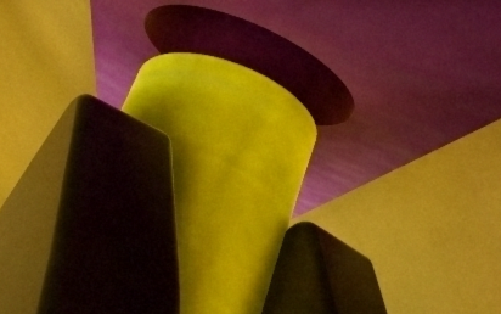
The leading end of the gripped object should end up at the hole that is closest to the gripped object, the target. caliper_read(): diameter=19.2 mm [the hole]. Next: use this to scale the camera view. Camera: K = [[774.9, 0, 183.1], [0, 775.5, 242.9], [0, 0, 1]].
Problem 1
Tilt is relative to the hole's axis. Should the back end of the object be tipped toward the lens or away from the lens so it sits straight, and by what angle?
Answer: Away from the lens, 9°

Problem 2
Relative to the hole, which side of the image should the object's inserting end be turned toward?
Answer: Right

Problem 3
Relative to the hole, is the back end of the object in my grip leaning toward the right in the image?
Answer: Yes

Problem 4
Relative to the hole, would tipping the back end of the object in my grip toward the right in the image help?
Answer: No
